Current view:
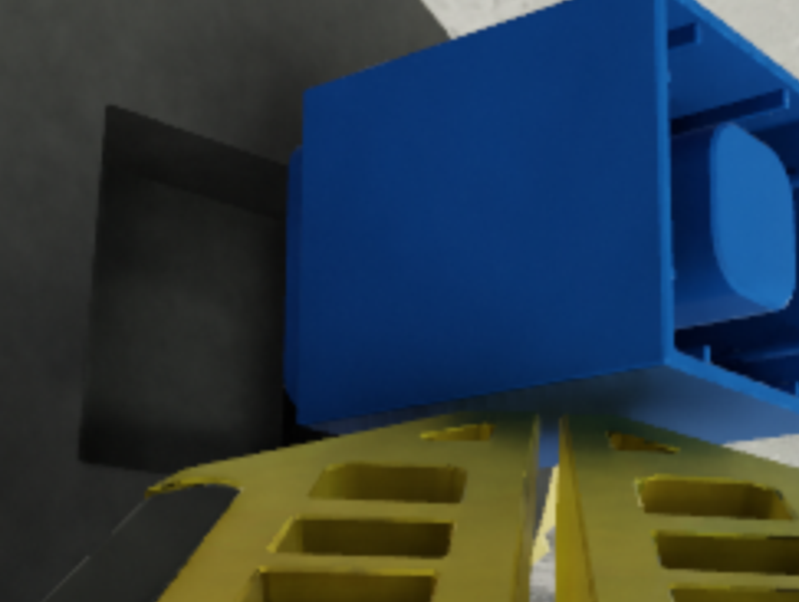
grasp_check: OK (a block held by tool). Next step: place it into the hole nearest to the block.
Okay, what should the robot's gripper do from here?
Swing the block's rear end 7° toward the camera, pivoting on its leading end. Move the block 2 mm toward the camera. Then slide it straight in.
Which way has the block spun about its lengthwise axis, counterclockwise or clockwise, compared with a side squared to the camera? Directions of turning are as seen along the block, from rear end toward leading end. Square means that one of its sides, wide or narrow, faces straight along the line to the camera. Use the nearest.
clockwise
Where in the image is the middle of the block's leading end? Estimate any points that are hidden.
(378, 302)
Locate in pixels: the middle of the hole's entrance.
(245, 316)
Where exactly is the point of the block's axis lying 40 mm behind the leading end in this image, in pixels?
(728, 223)
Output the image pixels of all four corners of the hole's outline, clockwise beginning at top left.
(106, 102), (381, 198), (366, 504), (77, 461)
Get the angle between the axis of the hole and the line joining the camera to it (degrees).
37°
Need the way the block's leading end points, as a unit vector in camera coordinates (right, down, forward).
[-0.82, 0.11, 0.56]
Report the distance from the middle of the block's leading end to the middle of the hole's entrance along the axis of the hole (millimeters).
19 mm
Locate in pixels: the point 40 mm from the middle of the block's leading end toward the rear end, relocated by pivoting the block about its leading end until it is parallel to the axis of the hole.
(697, 228)
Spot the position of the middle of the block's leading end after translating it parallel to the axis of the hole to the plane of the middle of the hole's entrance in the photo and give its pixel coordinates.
(265, 328)
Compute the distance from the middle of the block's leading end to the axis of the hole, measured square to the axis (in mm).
3 mm
